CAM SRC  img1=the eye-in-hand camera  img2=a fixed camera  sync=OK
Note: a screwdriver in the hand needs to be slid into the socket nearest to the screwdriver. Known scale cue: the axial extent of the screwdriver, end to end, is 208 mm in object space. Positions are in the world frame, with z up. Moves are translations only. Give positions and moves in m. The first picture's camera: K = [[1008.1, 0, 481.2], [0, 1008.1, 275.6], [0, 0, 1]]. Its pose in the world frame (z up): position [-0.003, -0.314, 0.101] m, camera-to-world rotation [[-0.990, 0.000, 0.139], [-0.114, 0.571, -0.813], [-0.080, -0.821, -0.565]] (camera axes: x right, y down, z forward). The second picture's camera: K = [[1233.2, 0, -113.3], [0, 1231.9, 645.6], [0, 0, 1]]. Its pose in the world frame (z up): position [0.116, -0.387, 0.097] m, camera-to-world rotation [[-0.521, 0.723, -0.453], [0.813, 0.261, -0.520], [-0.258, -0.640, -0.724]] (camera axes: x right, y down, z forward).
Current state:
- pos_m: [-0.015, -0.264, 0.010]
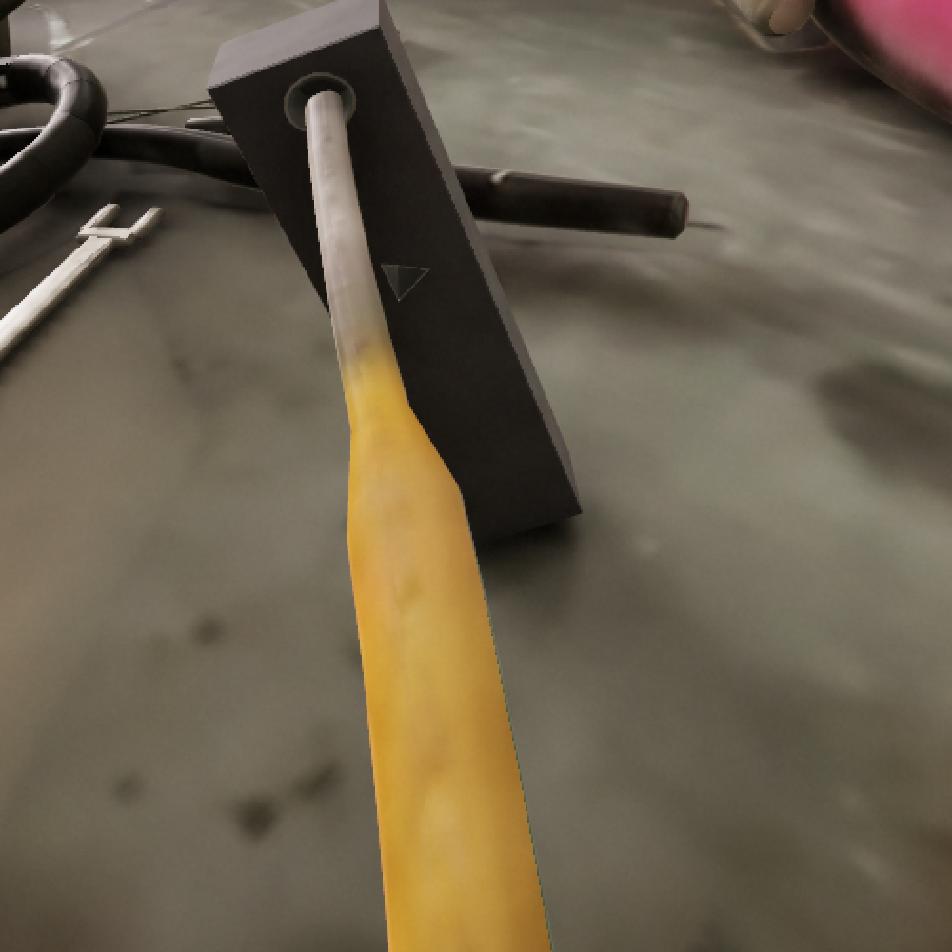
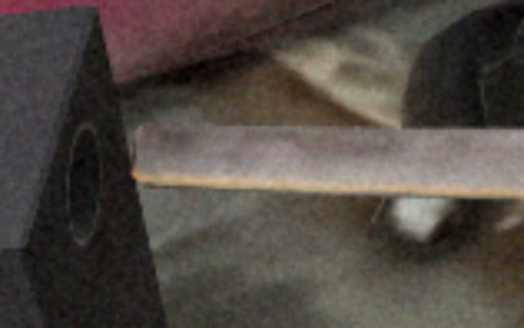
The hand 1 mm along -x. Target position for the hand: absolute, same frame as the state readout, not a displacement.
[-0.016, -0.264, 0.010]
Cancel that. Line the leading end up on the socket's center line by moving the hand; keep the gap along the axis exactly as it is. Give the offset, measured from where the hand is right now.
[0.001, 0.000, -0.002]
